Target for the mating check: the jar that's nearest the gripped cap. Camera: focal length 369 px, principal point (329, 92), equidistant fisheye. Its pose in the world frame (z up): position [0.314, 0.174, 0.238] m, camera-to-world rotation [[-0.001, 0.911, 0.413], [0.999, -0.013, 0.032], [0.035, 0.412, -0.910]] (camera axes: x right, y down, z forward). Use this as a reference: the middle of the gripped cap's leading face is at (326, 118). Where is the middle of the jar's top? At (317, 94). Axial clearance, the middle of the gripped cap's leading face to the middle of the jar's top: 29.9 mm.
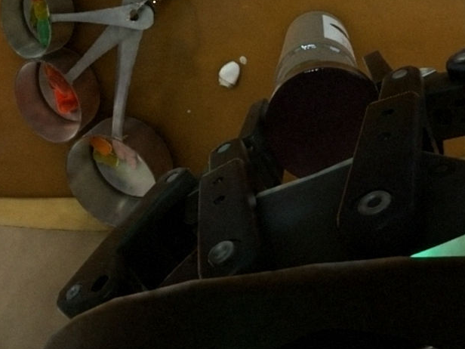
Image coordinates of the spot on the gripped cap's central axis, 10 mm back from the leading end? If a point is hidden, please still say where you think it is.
(326, 128)

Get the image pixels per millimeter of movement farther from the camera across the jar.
2.0

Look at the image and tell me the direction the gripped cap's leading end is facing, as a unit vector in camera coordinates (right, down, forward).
[-0.01, -0.27, 0.96]

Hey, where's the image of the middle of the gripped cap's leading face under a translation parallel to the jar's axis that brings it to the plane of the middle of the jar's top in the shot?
(325, 86)

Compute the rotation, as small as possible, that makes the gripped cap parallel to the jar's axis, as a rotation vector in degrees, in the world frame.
[-2, 9, 0]

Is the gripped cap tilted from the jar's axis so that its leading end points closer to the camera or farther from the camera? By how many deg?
Farther, 9 deg

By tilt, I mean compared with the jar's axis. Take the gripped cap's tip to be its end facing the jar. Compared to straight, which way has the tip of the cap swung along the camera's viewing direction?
Away from the camera

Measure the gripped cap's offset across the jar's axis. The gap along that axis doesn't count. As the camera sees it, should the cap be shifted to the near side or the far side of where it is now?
the far side

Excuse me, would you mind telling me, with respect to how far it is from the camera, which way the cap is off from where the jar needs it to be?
Too near the camera

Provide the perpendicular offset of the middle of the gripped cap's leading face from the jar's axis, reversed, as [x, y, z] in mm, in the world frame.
[4.1, -3.5, 0.0]
